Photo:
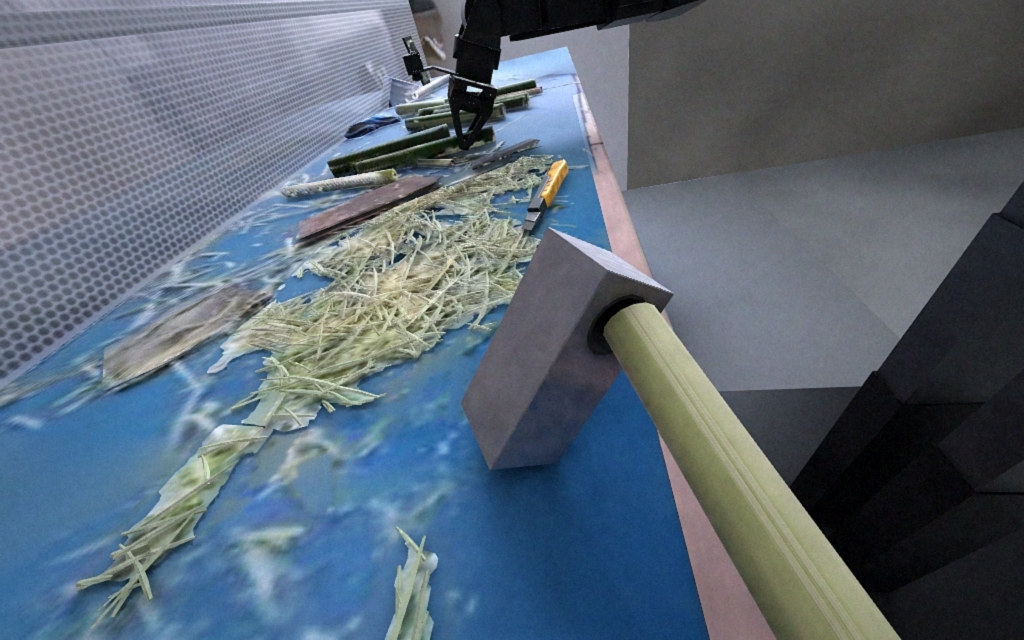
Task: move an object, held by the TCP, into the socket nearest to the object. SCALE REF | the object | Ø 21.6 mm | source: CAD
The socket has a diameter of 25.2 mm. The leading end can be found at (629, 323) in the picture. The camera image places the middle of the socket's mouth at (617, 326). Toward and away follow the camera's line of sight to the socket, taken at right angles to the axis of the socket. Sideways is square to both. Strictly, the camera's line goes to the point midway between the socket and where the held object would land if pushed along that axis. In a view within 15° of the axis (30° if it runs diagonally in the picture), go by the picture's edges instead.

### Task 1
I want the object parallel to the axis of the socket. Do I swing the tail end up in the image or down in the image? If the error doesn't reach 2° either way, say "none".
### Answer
up
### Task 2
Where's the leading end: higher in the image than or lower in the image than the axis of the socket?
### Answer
higher
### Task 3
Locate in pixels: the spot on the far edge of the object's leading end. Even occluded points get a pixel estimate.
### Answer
(641, 332)
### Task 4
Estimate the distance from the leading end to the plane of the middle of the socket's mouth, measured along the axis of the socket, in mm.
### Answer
3.2
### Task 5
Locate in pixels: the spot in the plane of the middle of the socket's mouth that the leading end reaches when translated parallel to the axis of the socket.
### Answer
(624, 318)
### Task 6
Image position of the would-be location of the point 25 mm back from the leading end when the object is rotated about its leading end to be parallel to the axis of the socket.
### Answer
(680, 364)
